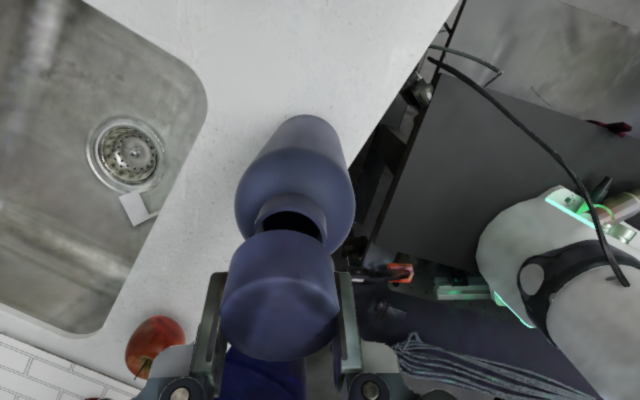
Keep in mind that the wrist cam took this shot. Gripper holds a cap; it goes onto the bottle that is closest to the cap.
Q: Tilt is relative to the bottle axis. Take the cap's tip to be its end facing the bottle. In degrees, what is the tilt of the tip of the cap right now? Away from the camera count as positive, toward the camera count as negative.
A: -11°

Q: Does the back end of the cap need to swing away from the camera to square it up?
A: No

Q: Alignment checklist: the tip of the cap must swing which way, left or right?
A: right

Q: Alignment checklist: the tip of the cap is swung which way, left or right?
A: left

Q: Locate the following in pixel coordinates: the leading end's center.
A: (282, 270)

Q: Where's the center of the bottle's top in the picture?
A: (288, 242)

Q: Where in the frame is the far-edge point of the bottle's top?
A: (282, 275)

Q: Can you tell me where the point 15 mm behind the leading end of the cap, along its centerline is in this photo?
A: (281, 297)

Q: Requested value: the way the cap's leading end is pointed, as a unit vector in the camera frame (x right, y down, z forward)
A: [-0.06, -0.52, 0.85]

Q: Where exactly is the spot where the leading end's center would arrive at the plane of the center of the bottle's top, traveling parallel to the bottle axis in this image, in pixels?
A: (287, 243)

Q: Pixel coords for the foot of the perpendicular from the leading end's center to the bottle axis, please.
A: (283, 270)

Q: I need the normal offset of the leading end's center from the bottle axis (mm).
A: 0.4
